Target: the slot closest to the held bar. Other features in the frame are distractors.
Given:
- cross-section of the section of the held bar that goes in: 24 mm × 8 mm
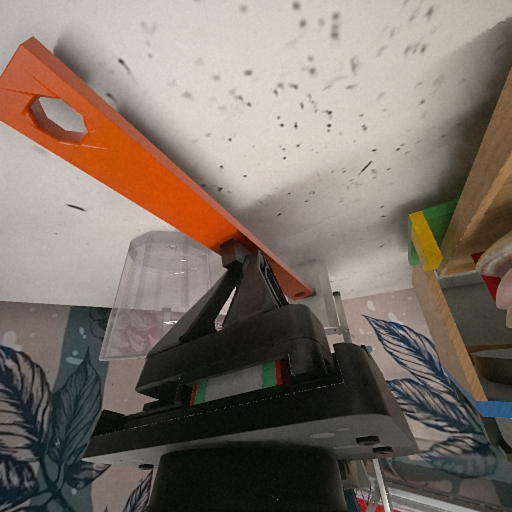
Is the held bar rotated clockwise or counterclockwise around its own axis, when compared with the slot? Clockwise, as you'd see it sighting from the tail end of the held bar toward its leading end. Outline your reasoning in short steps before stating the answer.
Across its leading end, its midline runs from (293, 297) to (312, 290)
Matched to the slot, that would run from (292, 295) to (312, 292)
So it's rolled about 12° counterclockwise
Final answer: counterclockwise

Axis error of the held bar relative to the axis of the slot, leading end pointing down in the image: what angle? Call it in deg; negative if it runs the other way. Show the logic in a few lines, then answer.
Leading end at (302, 294)
50 mm back along its center line: (285, 281)
If it were straight, that would be at (278, 288)
The difference has a component of 8.2 px up in the image
At about 1.03 px/mm, that's 8.2 / 1.03 = 8.0 mm
Its tail end leans asin(8.0 / 50) = 9° that way, so its leading end points down in the image
Final answer: +9

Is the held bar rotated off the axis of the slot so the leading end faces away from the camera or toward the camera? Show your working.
If it were straight, the held bar would be seen about 28° from end-on
It's seen about 23° from end-on
Its tail end leans 28 - 23 = 5° toward the camera, so its leading end points away from the camera
Final answer: away

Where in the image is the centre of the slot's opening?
(305, 293)

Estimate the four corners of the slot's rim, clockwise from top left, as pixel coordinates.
(296, 292), (315, 287), (316, 295), (297, 299)

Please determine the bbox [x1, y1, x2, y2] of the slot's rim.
[296, 287, 316, 299]

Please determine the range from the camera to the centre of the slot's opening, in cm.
26.3 cm

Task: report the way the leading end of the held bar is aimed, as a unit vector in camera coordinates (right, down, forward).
[0.50, 0.39, 0.77]

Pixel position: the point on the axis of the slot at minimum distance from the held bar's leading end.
(302, 292)

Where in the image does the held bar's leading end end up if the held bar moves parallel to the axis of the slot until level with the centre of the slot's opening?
(306, 295)
